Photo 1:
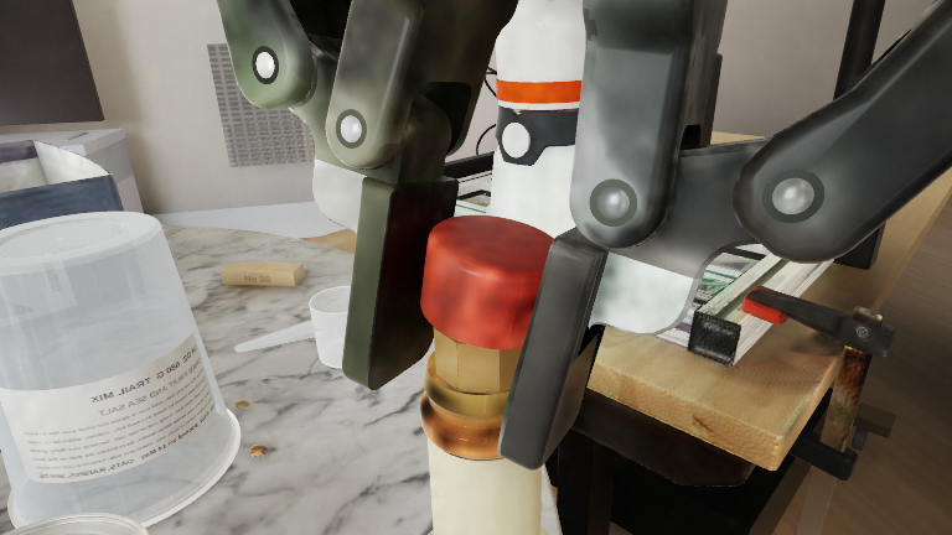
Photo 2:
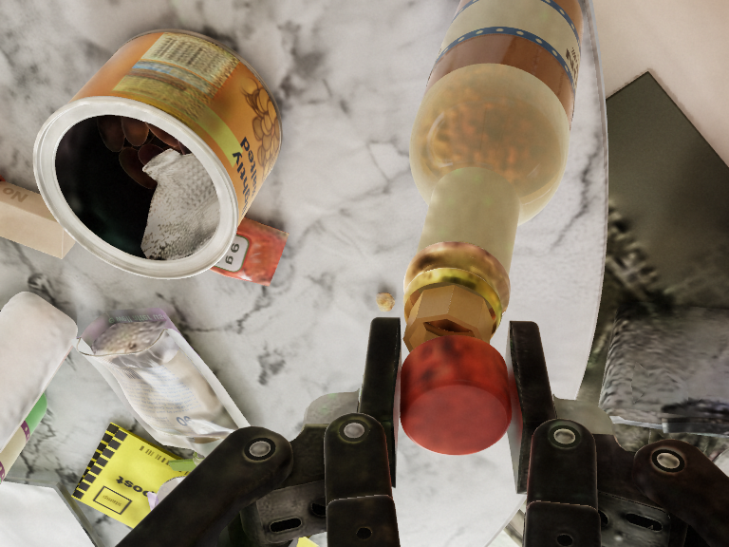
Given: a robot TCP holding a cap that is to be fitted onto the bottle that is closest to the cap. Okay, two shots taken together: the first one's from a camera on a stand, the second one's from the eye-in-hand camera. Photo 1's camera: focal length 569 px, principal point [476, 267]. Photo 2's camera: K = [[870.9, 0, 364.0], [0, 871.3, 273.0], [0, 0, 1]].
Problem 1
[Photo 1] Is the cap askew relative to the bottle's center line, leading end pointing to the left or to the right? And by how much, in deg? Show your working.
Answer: Leading end at [487, 310]
10 mm back along its center line: [497, 261]
If it were straight, that would be at [486, 258]
The difference has a component of 11.0 px to the right
At about 5.76 px/mm, that's 11.0 / 5.76 = 1.9 mm
Its tail end leans asin(1.9 / 10) = 11° that way, so its leading end points to the left
=> Left, 11°

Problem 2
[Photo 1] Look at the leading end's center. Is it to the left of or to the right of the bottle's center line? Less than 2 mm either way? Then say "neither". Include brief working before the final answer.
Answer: Leading end at [487, 310], bottle at [484, 320]
Gap along the axis ≈ 4.7 mm
Pushed straight on, it lands at [487, 333]
Its miss has a component of 3.1 px to the right
Scale that way ≈ 5.32 px/mm
Offset = 3.1 / 5.32 = 0.6 mm
=> neither

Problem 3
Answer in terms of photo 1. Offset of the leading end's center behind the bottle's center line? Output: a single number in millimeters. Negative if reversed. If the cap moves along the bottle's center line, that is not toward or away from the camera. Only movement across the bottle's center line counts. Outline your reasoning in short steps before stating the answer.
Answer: Photo 1: leading end at [487, 310], bottle at [484, 320]
Photo 2: leading end at [453, 374], bottle at [444, 345]
Let g be the gap along the axis, d the offset away from photo 1's camera, and s the offset to the right in photo 1
s ≈ 0.6 mm
In photo 1 it looks 1.8 mm out along the axis: 0.88 g + 0.47 d = 1.8
In photo 2 it looks 6.0 mm out along the axis: 0.71 g - 0.57 d - 0.42 s = 6.0
Solving: g = 4.7 mm, d = -5.1 mm
=> -5.1

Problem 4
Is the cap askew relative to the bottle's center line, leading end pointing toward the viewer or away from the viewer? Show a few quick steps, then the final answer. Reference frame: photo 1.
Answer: If it were straight, the cap would be seen about 63° from end-on
It's seen about 60° from end-on
Its tail end leans 63 - 60 = 3° toward the viewer, so its leading end points away from the viewer
=> Away

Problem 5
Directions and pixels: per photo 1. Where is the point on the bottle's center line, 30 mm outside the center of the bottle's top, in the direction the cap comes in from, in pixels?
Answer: [480, 165]

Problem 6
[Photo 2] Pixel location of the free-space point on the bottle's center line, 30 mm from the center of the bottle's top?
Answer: [420, 447]

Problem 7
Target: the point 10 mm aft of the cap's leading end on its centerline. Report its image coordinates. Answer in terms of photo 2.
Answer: [456, 407]

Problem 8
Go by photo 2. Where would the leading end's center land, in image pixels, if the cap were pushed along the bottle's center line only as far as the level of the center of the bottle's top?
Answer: [456, 360]
